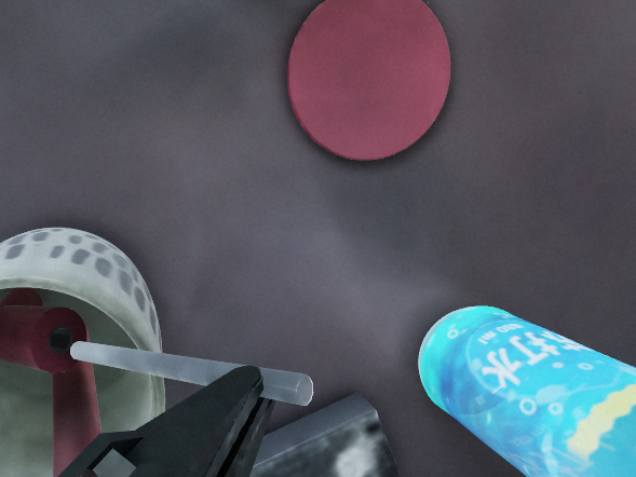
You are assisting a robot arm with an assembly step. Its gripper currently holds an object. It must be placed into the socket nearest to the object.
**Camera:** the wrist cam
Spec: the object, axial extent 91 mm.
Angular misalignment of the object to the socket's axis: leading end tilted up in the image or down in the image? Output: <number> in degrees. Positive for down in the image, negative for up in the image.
0
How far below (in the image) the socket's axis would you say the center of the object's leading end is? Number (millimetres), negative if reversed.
2.7
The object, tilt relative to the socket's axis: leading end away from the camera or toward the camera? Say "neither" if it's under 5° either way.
neither
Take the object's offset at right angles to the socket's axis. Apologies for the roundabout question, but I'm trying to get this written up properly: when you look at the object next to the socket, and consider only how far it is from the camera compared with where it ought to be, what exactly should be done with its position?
Move it closer to the camera
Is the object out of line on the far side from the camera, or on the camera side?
On the far side from the camera, 2.6 mm.
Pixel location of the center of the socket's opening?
(60, 339)
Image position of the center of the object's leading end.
(76, 350)
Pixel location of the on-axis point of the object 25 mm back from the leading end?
(118, 357)
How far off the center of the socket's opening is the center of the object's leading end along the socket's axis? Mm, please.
8.3 mm
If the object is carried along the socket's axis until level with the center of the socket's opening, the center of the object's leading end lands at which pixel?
(64, 348)
